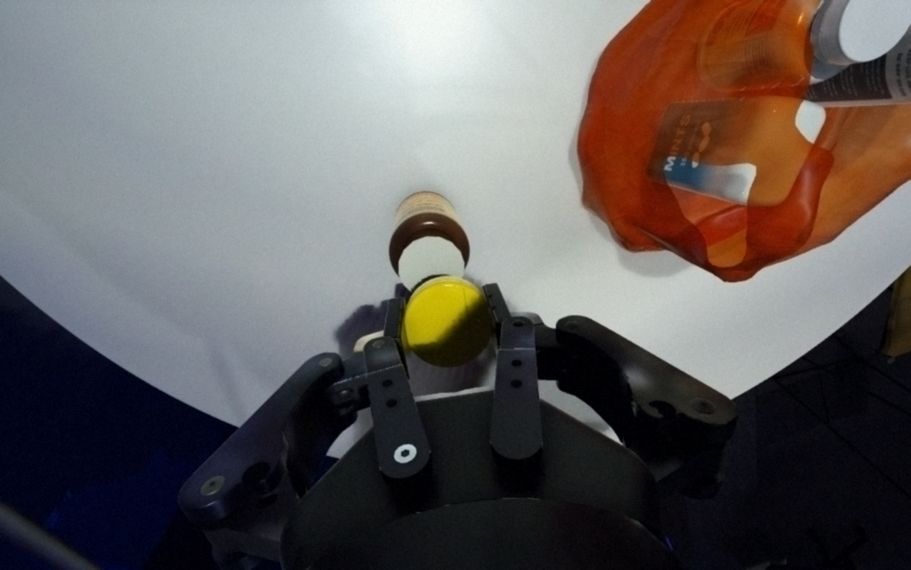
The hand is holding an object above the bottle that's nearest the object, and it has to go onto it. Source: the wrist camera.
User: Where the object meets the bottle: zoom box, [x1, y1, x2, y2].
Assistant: [360, 200, 580, 420]
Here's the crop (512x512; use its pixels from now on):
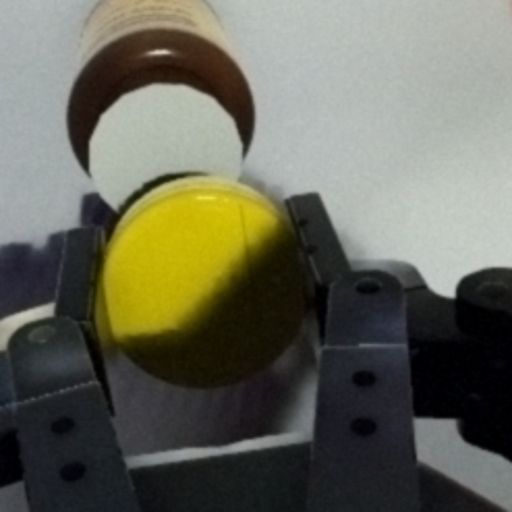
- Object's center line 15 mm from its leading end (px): (205, 294)
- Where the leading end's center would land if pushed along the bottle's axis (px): (191, 199)
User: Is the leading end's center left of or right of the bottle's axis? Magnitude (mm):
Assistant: Right, 5 mm
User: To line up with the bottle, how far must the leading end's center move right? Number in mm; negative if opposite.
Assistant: -5
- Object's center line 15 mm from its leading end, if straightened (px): (208, 308)
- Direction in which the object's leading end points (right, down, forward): [-0.05, -0.21, 0.98]
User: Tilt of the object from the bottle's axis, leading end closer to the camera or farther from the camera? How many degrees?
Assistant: Farther, 12 degrees
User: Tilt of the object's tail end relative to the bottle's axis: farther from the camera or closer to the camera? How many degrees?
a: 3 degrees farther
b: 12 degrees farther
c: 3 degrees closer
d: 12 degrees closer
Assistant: d
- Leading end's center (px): (202, 271)
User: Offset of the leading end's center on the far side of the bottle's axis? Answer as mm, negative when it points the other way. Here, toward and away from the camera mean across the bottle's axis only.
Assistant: 12
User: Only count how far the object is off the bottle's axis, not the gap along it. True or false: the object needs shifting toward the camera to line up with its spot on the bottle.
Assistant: True
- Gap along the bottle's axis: 37 mm
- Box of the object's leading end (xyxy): [105, 176, 299, 361]
